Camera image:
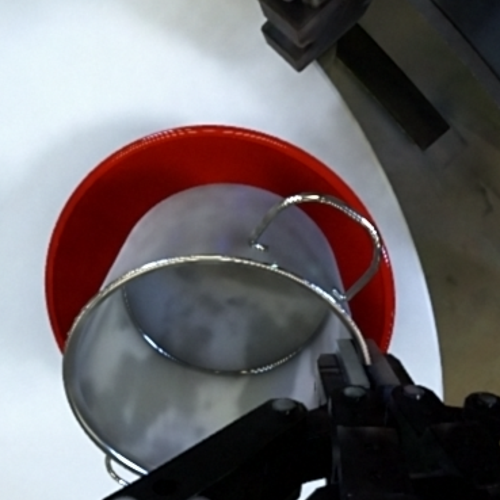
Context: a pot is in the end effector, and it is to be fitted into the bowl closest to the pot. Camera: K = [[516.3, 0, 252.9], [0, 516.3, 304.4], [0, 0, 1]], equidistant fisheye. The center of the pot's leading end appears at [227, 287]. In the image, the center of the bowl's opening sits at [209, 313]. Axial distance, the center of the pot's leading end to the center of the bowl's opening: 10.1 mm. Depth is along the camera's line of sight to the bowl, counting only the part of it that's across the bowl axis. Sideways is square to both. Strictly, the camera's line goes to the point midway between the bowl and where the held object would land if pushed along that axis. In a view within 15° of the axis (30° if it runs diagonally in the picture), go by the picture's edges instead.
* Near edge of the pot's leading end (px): [274, 193]
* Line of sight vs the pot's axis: 29°
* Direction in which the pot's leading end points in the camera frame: [0.01, -0.52, 0.86]
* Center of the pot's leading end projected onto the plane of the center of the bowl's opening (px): [230, 279]

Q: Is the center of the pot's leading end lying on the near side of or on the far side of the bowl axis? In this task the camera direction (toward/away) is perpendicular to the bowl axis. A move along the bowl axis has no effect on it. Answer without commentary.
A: Near side

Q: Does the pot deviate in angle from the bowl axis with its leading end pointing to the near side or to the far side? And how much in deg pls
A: Near side, 6°

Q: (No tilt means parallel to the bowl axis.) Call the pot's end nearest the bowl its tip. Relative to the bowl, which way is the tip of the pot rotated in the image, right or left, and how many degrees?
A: Left, 9 degrees
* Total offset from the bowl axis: 18.5 mm
